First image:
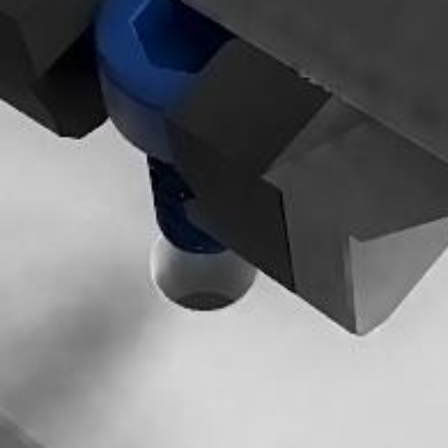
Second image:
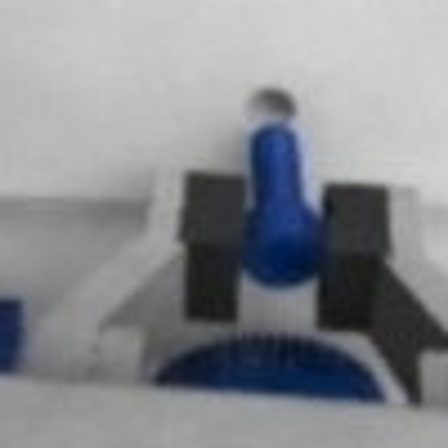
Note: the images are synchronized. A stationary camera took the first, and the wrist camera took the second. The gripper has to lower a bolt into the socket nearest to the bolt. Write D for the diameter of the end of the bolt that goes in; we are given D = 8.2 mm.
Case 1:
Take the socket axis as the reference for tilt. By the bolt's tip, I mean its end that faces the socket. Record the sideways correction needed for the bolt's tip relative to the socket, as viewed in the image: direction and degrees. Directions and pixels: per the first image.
Left, 3°
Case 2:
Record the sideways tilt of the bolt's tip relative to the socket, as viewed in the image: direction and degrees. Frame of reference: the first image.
Right, 3°
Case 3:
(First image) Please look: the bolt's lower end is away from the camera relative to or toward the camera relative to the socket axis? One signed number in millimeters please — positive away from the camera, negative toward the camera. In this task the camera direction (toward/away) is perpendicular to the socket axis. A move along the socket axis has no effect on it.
-0.4
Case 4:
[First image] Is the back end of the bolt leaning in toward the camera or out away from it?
toward
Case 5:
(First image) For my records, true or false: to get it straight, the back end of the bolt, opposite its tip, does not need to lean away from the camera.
False
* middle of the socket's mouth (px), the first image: (204,263)
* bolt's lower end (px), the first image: (206,213)
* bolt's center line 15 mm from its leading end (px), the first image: (197,123)
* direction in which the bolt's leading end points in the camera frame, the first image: [0.07, 0.37, 0.93]
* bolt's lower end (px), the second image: (274,142)
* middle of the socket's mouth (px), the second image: (269,110)
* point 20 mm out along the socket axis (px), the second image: (275,180)
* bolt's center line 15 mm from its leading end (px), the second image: (278,203)
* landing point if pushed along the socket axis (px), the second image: (271,111)
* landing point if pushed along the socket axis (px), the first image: (206,267)
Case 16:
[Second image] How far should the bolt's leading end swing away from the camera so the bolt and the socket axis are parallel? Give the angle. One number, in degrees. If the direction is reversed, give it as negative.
4
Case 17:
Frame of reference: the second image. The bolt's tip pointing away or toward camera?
toward
